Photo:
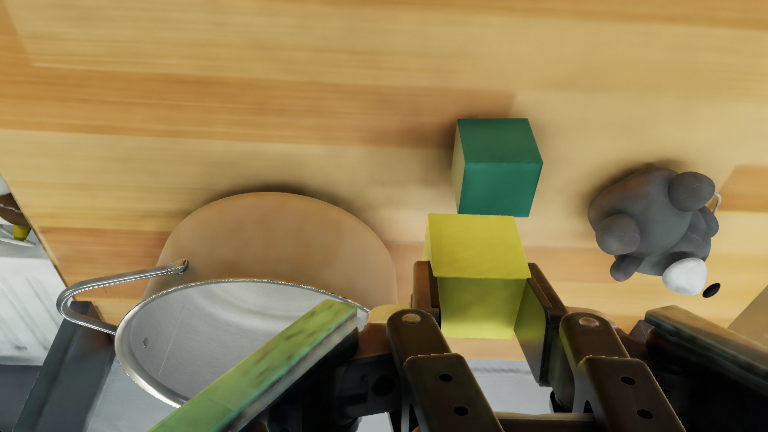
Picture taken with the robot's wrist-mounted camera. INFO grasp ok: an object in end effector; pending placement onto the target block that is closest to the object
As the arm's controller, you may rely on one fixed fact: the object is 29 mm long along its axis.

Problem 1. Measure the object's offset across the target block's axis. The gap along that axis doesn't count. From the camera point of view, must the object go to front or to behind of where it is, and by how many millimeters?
To behind, 5 mm

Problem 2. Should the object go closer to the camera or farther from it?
Farther

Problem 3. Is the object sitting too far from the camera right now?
No

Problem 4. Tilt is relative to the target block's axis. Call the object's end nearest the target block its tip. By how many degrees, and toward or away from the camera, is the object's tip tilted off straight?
5.1 degrees, away from the camera.

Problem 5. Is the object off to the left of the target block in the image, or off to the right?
It's off to the left.

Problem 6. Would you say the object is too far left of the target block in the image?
Yes

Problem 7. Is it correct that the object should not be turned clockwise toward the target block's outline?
Yes

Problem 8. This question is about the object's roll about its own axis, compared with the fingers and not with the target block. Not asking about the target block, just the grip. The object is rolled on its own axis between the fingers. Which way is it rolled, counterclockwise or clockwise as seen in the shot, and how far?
Clockwise, 1.8°

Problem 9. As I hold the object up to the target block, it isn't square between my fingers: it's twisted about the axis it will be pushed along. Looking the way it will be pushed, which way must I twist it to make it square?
Counterclockwise

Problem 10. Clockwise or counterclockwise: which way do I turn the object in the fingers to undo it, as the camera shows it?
counterclockwise
